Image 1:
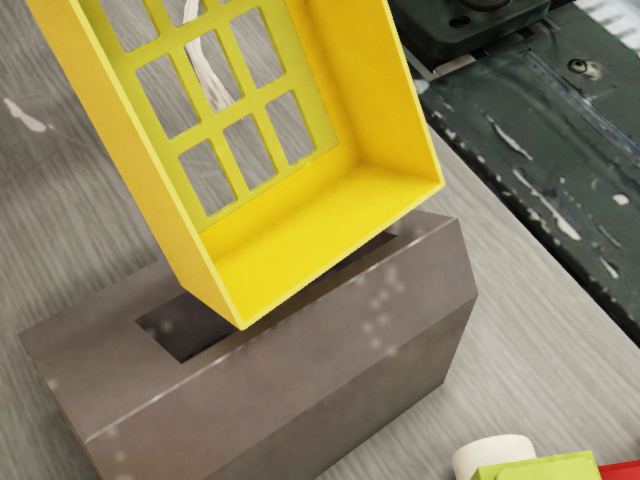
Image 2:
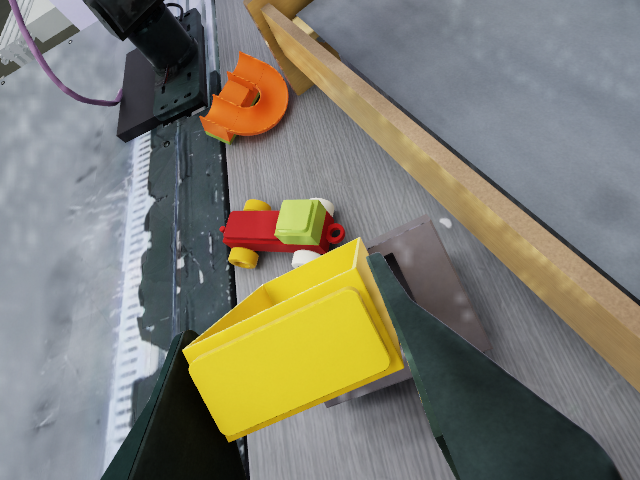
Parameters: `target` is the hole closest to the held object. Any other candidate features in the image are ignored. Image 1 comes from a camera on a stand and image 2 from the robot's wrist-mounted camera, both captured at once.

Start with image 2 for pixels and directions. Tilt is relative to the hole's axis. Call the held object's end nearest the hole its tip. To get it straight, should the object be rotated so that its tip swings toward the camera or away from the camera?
Toward the camera

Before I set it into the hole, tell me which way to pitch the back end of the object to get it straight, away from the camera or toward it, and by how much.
Away from the camera by 7°

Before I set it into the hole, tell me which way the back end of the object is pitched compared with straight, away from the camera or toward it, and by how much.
Toward the camera by 7°

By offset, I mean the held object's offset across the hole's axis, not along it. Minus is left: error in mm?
-20.1 mm

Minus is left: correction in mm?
20.1 mm

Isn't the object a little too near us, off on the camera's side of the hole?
Yes

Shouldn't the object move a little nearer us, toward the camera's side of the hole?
No

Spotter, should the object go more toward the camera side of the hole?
No
